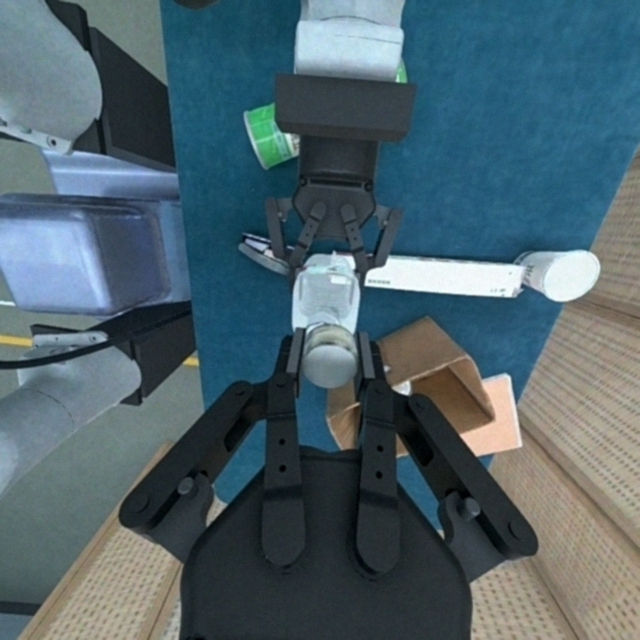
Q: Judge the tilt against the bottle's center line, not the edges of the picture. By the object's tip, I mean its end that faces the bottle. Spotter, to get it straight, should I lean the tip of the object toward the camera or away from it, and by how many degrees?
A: Away from the camera, 3°
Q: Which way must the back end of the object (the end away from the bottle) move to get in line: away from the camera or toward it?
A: Toward it
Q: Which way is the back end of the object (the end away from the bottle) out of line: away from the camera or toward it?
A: Away from the camera
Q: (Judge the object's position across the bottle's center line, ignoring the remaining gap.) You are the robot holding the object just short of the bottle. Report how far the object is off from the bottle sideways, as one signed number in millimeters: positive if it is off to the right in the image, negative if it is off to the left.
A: +5.8 mm
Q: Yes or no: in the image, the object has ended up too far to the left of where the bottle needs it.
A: No
